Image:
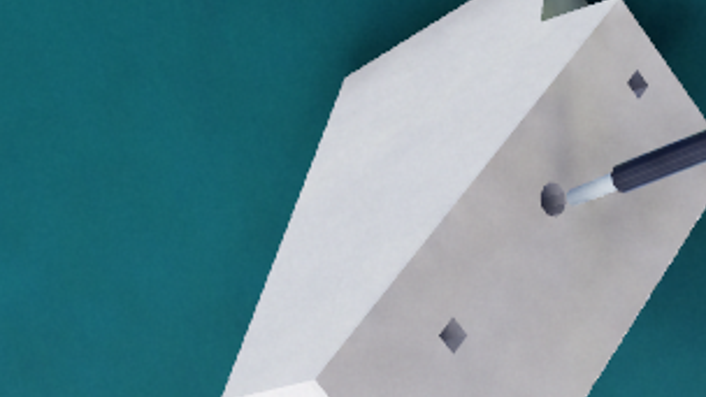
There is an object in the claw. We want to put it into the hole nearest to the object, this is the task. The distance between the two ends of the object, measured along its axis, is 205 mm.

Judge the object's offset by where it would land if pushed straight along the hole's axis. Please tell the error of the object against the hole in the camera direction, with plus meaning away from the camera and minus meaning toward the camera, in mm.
+2 mm
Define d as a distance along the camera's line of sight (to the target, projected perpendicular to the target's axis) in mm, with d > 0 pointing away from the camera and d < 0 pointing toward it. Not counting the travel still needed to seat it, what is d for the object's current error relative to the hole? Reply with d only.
2
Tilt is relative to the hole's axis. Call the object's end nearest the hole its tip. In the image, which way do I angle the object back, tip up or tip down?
Tip up
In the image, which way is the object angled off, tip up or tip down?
Tip down
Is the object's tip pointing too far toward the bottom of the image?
Yes
